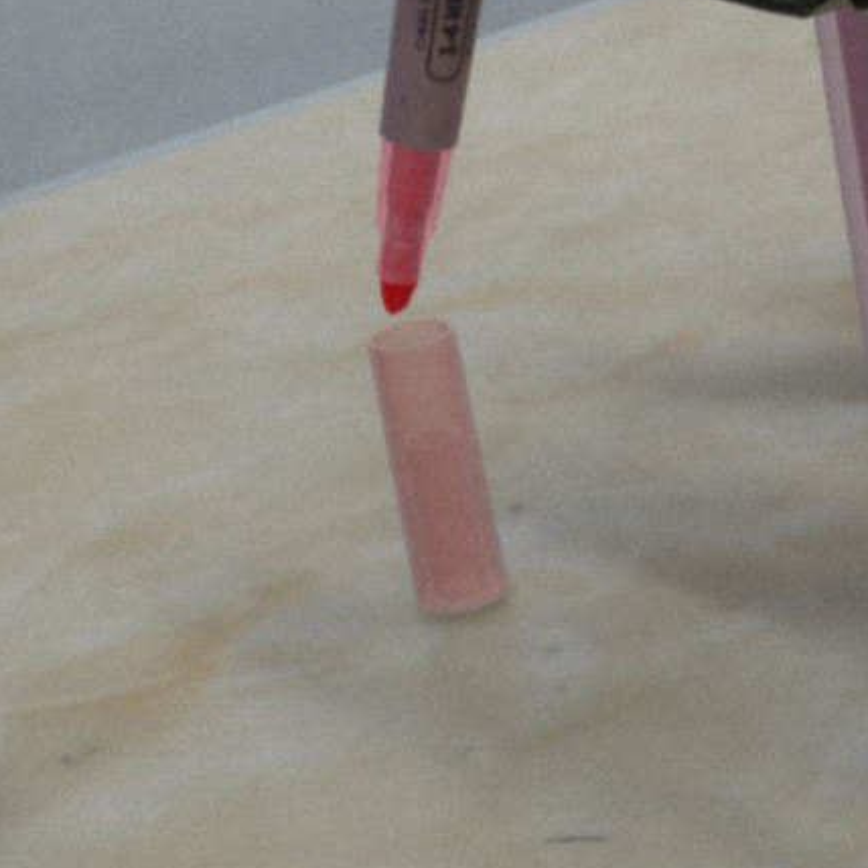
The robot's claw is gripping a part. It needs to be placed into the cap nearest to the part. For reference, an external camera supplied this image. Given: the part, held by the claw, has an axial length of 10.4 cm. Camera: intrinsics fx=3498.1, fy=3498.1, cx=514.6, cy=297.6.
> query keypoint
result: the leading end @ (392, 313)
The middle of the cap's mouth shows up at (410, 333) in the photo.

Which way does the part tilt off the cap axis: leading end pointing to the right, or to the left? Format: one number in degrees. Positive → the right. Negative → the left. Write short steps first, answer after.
Leading end at (392, 313)
30 mm back along its center line: (422, 112)
If it were straight, that would be at (351, 110)
The difference has a component of 69.0 px to the right
At about 7.29 px/mm, that's 69.0 / 7.29 = 9.5 mm
Its top leans asin(9.5 / 30) = 18° that way, so its leading end points to the left
Answer: -18
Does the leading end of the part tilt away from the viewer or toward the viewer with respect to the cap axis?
away
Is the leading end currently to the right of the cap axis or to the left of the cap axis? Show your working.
Leading end at (392, 313), cap at (410, 333)
Gap along the axis ≈ 3.7 mm
Pushed straight in, it lands at (397, 338)
Its miss has a component of 13.5 px to the left
Scale that way ≈ 7.12 px/mm
Offset = 13.5 / 7.12 = 1.9 mm
Answer: left
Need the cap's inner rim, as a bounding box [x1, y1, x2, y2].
[373, 319, 448, 348]
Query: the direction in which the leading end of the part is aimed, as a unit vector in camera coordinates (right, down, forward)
[-0.15, 0.92, 0.35]
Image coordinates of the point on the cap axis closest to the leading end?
(405, 309)
